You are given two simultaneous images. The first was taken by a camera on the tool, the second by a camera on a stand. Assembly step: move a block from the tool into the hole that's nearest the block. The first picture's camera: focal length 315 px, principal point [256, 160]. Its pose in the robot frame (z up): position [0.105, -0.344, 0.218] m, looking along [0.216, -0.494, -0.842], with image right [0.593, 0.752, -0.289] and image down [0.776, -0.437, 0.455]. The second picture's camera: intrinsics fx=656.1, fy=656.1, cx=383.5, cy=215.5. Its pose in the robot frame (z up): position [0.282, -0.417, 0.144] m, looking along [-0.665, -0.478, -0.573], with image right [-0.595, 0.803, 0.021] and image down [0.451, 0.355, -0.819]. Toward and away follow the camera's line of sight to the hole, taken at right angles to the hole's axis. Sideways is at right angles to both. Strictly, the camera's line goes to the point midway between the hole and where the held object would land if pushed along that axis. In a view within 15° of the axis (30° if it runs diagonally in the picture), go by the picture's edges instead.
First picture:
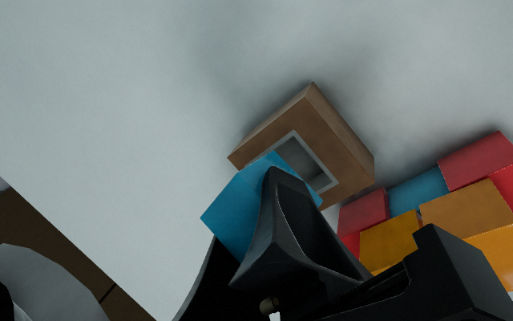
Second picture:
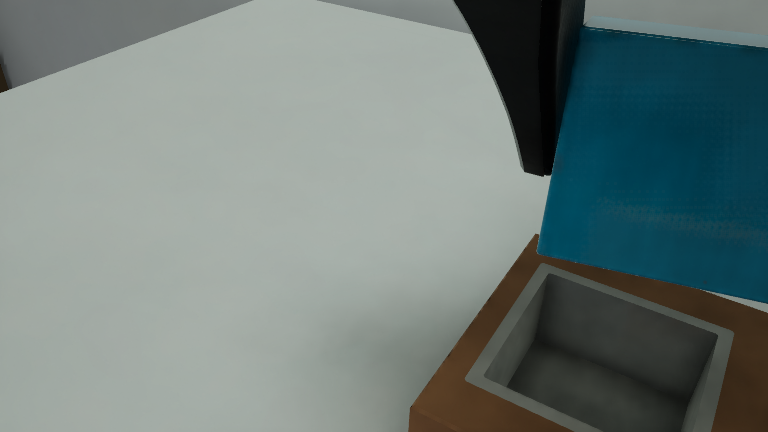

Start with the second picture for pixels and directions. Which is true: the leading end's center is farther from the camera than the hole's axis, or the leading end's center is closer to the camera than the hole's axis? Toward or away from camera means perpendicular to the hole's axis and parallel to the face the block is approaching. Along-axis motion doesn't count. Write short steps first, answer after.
The second picture: leading end at [648, 240], hole at [605, 354]
The first picture: leading end at [277, 195], hole at [289, 174]
Let g be the gap along the axis, d the offset away from the second picture's camera, and s the offset to the right in the second picture
s ≈ 1.3 mm
In the second picture it looks 23.8 mm out along the axis: 0.73 g + 0.69 d = 23.8
In the first picture it looks -2.0 mm across the axis (right is positive): -0.9 d + 0.44 s = -2.0
Solving: g = 29.9 mm, d = 2.9 mm
Answer: Farther

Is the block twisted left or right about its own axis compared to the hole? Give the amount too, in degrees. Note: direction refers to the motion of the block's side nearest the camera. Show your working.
Across its leading end, its midline runs from [546, 219] to [758, 262]
Matched to the hole, that would run from [550, 214] to [760, 269]
So it's rolled about 12° right
Answer: 12° right

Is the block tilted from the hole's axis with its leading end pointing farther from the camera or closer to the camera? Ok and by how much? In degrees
14° closer

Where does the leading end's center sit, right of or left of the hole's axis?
Right
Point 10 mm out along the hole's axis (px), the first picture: [286, 181]
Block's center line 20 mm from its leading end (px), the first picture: [262, 209]
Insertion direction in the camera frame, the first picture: [0.29, -0.46, 0.84]
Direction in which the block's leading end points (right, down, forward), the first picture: [0.48, -0.30, 0.83]
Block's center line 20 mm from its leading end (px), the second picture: [674, 140]
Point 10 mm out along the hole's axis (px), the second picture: [615, 321]
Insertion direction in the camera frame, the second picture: [-0.02, 0.82, 0.57]
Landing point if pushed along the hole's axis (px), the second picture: [614, 348]
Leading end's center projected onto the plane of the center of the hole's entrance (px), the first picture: [288, 170]

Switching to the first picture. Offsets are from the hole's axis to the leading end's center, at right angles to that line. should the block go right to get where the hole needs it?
yes

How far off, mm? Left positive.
2.0 mm
